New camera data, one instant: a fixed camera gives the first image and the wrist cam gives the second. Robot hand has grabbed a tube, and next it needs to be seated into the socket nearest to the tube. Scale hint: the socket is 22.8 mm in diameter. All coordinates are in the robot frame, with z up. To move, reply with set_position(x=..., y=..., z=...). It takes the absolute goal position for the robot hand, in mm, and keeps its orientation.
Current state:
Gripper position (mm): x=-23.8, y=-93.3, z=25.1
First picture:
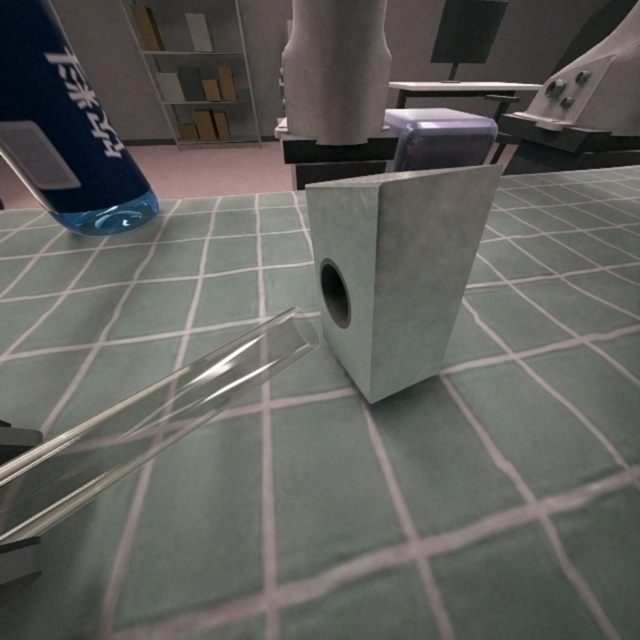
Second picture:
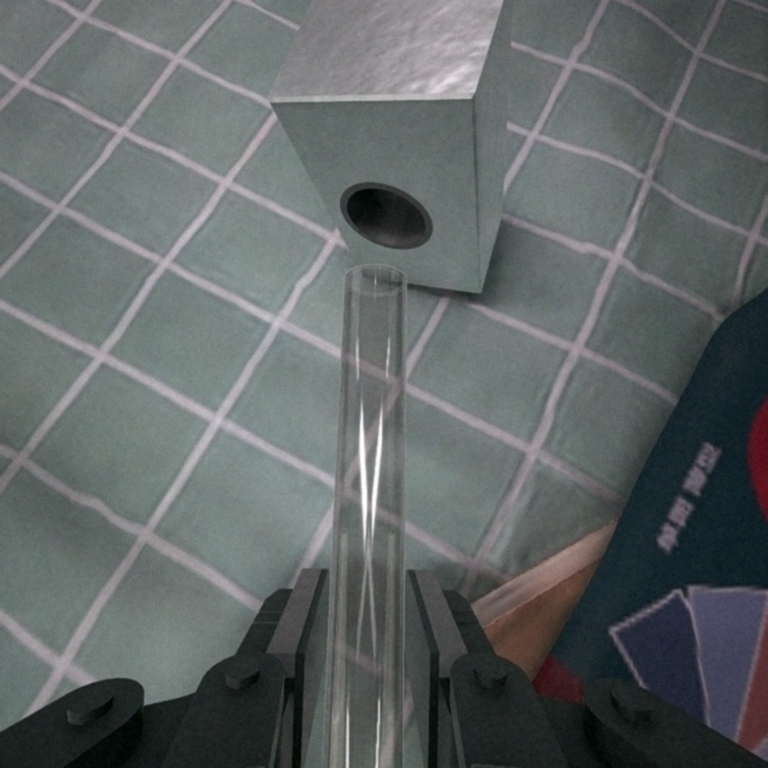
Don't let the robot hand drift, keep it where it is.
set_position(x=-23.8, y=-93.3, z=25.1)
